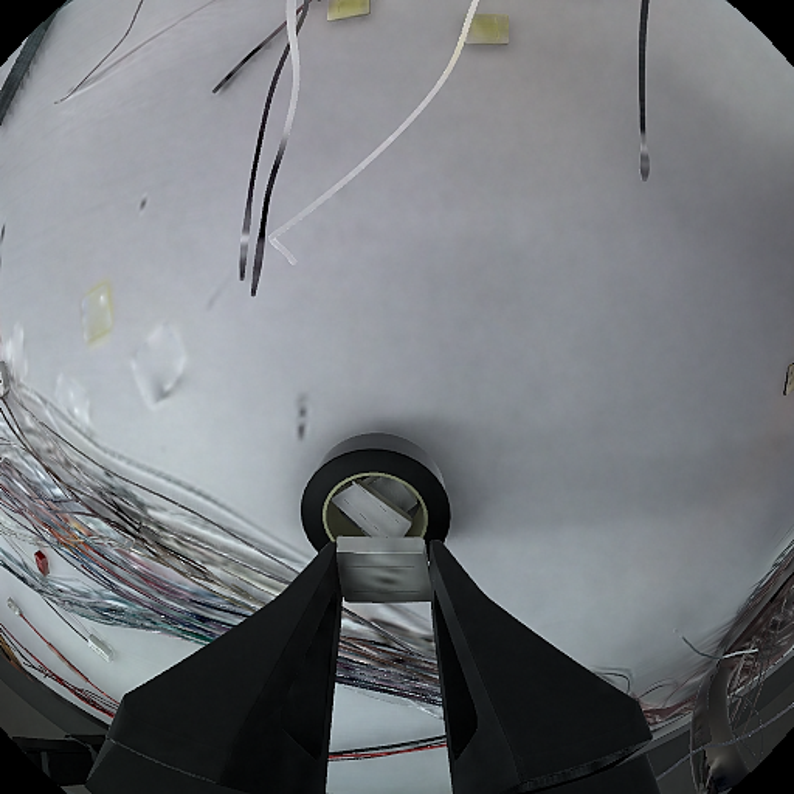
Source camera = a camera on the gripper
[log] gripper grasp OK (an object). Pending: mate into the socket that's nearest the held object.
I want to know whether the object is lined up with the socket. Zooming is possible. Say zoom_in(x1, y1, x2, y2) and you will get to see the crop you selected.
zoom_in(260, 370, 510, 620)
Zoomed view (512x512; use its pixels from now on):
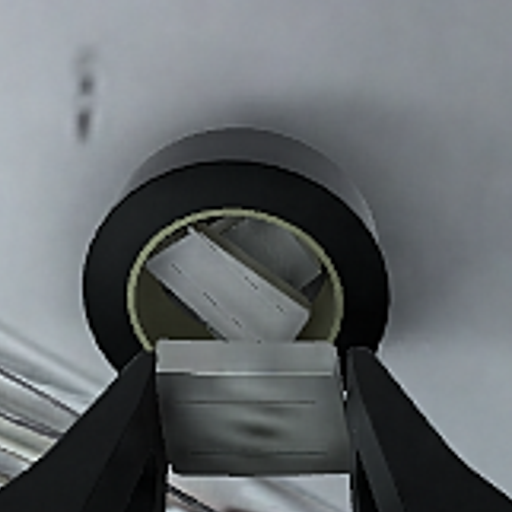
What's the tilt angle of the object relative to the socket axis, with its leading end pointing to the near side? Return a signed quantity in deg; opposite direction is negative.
+2.0
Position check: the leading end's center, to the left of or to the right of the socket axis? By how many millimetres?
right, 4.9 mm
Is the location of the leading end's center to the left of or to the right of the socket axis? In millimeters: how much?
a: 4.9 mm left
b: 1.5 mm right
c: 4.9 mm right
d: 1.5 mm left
c
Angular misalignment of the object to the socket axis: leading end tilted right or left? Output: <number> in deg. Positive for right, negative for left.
-0.8
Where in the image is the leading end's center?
(257, 392)
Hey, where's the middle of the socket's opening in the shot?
(234, 307)
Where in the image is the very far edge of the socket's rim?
(228, 388)
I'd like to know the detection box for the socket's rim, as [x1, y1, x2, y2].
[135, 214, 336, 387]
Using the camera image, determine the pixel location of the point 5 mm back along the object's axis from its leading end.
(256, 413)
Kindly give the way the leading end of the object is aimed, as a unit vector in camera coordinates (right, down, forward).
[-0.01, -0.21, 0.98]
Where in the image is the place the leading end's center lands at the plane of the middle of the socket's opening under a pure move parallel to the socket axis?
(261, 307)
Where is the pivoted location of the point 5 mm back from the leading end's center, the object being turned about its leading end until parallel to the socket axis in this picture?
(256, 412)
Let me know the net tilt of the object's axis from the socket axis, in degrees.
2.2°
